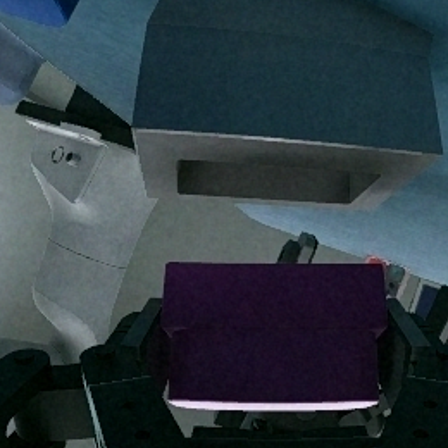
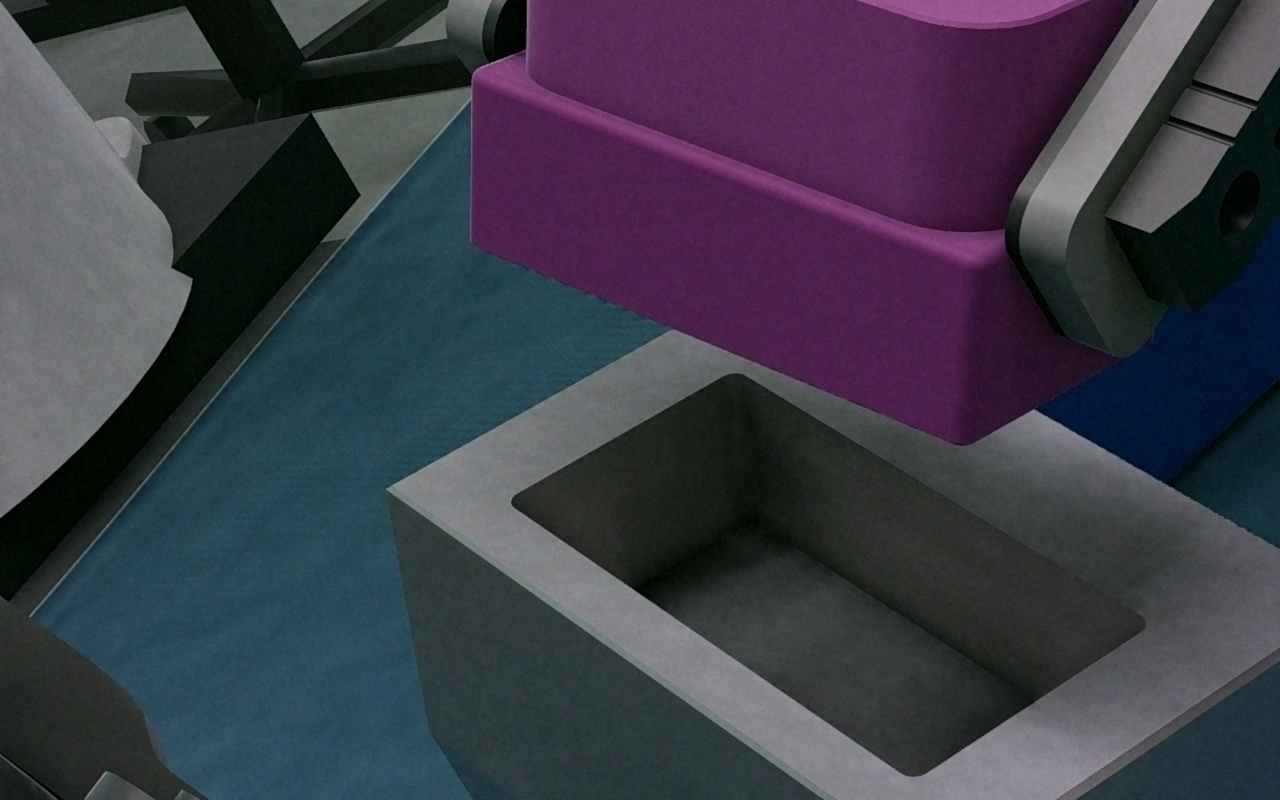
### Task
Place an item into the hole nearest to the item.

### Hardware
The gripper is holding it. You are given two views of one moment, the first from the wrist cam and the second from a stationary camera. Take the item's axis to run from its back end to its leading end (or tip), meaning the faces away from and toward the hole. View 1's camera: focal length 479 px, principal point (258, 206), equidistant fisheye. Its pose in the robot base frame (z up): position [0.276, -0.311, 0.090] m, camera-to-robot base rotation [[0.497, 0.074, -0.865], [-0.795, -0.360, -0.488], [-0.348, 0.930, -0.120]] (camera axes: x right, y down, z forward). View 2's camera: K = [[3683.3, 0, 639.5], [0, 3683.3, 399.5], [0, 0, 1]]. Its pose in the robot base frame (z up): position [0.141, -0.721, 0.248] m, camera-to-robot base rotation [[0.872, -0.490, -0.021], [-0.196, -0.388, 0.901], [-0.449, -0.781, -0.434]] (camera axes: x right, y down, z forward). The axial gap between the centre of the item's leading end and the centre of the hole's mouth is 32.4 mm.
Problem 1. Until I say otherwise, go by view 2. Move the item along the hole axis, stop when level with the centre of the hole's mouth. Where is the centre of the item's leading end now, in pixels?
(828, 551)

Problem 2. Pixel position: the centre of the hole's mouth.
(817, 559)

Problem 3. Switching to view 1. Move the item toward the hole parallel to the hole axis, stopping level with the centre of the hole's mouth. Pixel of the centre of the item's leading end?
(274, 182)

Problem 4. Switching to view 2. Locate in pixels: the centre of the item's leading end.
(804, 292)

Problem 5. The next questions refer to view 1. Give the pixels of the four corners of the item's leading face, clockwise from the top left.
(164, 261), (384, 262), (363, 296), (181, 295)

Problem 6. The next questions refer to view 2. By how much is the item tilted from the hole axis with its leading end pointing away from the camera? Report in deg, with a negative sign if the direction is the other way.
-8.4

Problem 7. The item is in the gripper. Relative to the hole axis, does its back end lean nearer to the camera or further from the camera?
further

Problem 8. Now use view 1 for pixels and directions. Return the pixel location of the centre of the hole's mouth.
(273, 184)

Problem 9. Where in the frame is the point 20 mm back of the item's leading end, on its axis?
(273, 344)

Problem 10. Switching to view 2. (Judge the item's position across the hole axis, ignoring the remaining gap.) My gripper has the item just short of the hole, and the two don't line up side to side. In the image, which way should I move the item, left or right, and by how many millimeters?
Left, 1 mm

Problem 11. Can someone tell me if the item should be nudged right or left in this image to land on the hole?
It should be nudged left.

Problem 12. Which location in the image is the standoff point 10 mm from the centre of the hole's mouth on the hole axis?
(810, 482)

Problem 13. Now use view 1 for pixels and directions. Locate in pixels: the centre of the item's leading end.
(273, 281)

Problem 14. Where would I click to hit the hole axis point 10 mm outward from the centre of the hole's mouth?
(273, 213)

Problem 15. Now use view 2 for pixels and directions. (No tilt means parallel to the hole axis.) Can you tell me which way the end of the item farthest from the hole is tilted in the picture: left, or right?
Right

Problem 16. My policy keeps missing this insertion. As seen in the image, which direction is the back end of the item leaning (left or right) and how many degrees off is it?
Right, 7.6 degrees

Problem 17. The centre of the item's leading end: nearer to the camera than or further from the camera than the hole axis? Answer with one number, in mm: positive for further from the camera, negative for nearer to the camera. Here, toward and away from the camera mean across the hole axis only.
+1

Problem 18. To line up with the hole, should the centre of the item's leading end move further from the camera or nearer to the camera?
nearer

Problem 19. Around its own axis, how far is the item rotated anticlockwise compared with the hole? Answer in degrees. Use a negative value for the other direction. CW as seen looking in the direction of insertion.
+9.6

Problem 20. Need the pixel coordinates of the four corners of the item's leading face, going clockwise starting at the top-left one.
(463, 244), (666, 156), (1159, 342), (965, 451)

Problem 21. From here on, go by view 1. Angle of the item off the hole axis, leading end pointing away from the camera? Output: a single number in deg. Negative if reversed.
+11.3

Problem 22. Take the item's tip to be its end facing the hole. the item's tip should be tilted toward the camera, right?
yes
